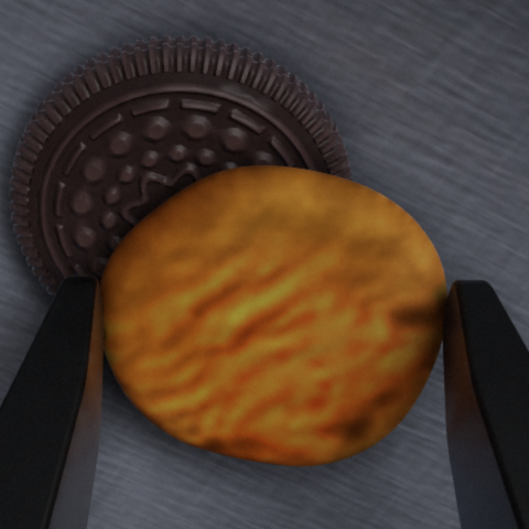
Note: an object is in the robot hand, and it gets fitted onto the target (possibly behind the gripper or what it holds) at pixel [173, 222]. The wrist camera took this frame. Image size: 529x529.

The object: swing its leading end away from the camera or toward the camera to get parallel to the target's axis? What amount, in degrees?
0°
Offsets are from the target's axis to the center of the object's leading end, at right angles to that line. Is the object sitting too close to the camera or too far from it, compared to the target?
Too far
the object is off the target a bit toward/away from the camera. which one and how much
away, 12.7 mm
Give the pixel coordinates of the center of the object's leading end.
[272, 311]
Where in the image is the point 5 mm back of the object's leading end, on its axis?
[273, 333]
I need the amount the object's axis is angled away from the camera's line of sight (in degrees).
33°
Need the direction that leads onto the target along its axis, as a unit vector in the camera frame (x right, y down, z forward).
[0.04, -0.44, 0.90]
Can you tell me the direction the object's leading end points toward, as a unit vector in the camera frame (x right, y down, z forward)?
[0.06, -0.44, 0.90]
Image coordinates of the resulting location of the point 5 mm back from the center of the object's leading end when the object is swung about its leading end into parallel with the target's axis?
[273, 333]
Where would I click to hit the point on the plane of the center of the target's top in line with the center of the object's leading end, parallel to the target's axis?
[271, 306]
